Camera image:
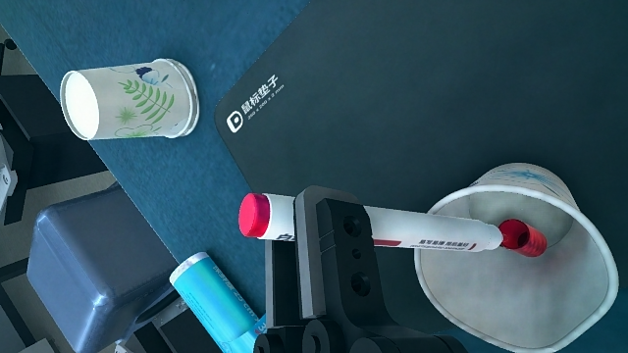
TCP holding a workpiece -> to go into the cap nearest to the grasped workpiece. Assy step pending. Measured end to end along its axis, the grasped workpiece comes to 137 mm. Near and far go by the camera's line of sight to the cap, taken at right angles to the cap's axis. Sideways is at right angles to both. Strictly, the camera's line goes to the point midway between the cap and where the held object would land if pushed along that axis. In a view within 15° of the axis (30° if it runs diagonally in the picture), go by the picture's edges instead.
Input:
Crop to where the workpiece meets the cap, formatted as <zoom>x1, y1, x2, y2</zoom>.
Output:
<zoom>460, 200, 560, 300</zoom>
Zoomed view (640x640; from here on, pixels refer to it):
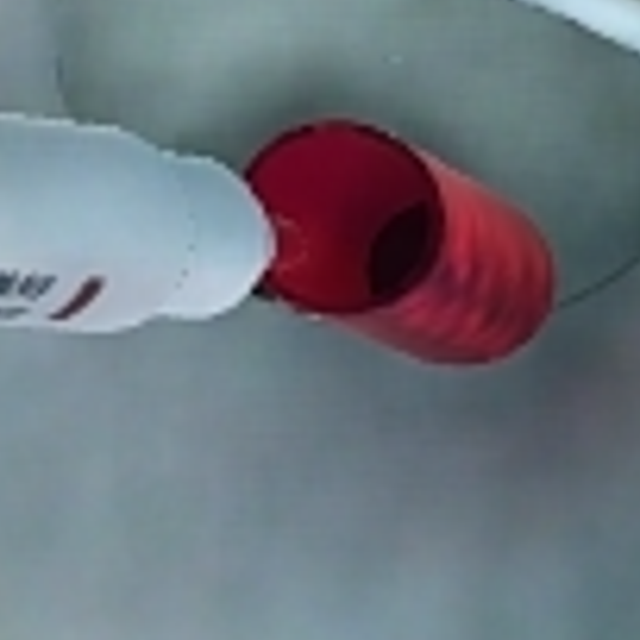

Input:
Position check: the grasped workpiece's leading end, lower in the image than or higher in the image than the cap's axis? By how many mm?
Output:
Lower, 3.5 mm

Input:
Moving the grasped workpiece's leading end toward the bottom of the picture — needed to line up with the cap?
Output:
No

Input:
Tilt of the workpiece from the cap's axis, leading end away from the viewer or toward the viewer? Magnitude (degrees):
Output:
Toward, 8°

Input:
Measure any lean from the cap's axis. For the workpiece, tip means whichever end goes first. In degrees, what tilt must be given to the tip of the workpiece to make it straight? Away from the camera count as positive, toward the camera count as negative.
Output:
+8°

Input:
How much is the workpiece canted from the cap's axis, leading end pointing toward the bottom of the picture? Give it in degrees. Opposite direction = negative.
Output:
-11

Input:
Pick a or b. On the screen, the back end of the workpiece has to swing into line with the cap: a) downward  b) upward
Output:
b
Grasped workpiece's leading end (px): [289, 245]
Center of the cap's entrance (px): [334, 216]
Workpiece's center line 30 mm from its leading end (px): [47, 222]
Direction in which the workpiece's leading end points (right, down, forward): [0.84, 0.14, 0.52]
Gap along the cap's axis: 7.3 mm
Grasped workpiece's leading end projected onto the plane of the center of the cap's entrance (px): [321, 260]
